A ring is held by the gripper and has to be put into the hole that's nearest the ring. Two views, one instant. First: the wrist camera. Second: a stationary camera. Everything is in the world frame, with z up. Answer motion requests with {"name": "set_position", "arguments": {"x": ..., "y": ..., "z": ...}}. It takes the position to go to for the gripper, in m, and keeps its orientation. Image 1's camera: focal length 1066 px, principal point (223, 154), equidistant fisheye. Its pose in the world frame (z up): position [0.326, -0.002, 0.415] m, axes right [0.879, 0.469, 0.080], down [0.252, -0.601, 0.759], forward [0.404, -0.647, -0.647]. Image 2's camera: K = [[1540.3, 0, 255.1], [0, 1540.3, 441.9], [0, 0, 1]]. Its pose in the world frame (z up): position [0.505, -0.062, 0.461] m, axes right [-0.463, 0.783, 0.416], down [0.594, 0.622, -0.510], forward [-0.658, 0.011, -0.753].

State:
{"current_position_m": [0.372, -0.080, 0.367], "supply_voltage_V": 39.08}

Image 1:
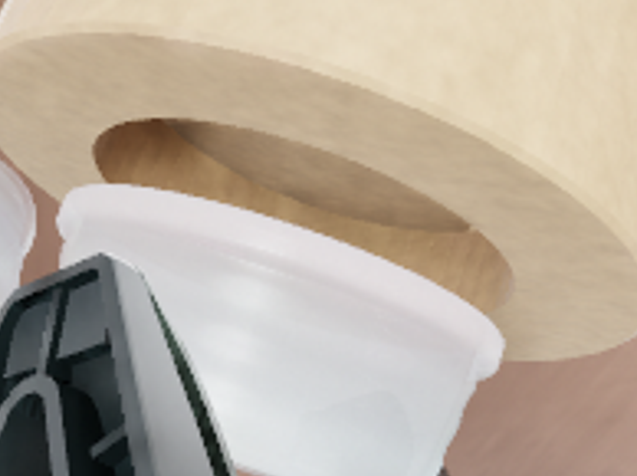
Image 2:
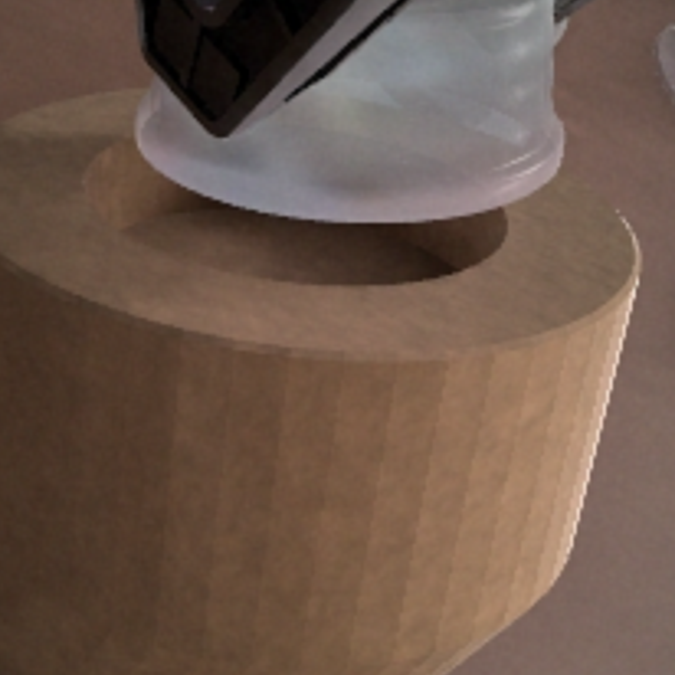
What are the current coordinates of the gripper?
[0.372, -0.080, 0.367]
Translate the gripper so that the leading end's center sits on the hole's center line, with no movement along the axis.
{"name": "set_position", "arguments": {"x": 0.374, "y": -0.084, "z": 0.365}}
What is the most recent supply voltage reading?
39.08 V
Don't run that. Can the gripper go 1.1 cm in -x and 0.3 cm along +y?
{"name": "set_position", "arguments": {"x": 0.361, "y": -0.077, "z": 0.367}}
